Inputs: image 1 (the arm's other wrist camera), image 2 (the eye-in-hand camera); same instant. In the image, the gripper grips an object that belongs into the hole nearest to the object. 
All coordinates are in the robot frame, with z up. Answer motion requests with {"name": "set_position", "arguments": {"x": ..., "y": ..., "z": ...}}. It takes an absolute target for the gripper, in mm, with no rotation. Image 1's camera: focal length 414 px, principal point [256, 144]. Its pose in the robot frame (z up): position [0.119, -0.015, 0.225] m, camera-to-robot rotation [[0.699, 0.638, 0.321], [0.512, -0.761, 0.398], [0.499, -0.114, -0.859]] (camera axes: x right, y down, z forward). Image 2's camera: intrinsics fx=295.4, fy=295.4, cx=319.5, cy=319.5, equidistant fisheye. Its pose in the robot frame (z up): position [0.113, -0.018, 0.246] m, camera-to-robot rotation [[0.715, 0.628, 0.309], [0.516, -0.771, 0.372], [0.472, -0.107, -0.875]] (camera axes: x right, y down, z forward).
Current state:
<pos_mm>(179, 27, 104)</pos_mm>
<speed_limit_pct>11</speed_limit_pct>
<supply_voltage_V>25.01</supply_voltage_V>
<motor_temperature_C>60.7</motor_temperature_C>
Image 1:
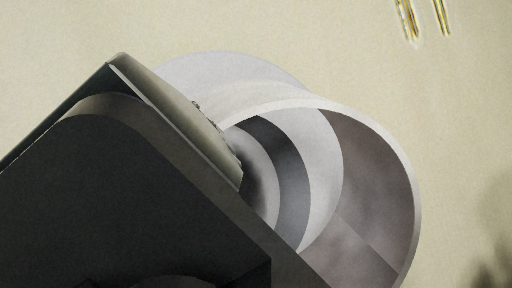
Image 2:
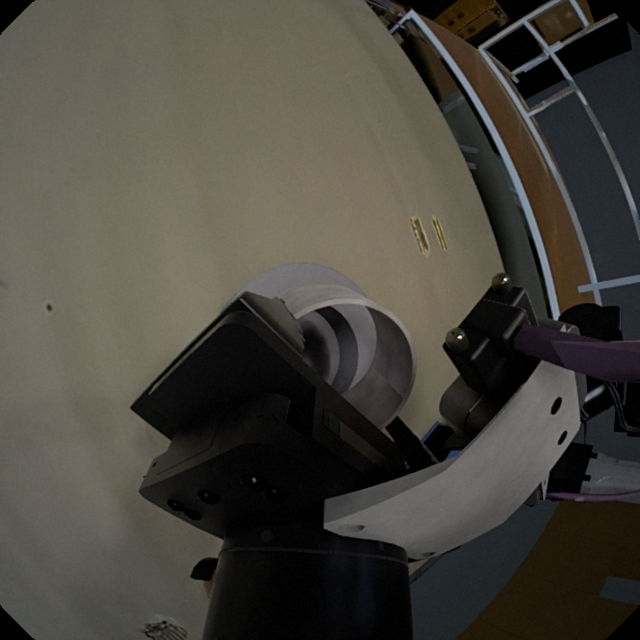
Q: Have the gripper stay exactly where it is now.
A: {"name": "set_position", "arguments": {"x": 179, "y": 27, "z": 104}}

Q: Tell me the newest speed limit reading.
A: 11%

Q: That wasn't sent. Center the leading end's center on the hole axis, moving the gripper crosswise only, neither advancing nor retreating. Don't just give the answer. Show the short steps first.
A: Now at (179, 27, 104)
Move by (13, 3, 0)
x: 179 + 13 = 192
y: 27 + 3 = 30
z: 104 + 0 = 104
So: {"name": "set_position", "arguments": {"x": 192, "y": 30, "z": 104}}
